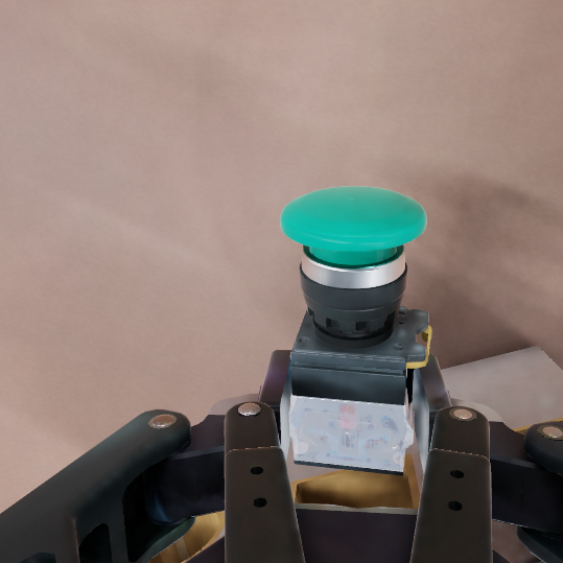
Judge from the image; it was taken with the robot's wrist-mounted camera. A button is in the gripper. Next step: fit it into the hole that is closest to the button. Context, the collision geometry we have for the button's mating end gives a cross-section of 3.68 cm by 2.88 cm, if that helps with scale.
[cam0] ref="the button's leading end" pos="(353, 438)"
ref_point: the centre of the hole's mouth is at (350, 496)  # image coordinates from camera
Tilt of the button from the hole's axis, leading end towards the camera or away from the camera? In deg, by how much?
Away, 17 degrees
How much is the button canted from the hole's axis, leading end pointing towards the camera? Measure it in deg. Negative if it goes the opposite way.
-17
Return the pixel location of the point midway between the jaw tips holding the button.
(349, 377)
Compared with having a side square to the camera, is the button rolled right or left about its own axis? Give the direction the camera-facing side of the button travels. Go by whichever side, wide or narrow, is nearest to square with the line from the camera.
Left
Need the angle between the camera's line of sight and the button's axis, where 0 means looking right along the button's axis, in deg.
48 degrees
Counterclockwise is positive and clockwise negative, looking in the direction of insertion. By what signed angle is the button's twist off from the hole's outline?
-9°
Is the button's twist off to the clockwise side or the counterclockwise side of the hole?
clockwise
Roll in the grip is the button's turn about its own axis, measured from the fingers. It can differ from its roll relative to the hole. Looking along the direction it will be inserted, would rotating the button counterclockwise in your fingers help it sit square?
Yes
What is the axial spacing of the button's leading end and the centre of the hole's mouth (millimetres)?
17.9 mm
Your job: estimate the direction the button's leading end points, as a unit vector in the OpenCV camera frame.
[0.02, 0.93, 0.38]
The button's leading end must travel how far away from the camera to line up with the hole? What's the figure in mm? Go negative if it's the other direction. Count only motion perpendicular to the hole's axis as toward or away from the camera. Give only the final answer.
-0.4
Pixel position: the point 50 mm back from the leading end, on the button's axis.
(353, 299)
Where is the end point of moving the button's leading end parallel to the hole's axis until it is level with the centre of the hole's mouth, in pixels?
(368, 490)
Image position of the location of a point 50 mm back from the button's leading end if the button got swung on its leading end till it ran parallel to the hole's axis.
(309, 289)
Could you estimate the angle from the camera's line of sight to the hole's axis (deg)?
59 degrees
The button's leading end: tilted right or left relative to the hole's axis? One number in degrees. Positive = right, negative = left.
-12
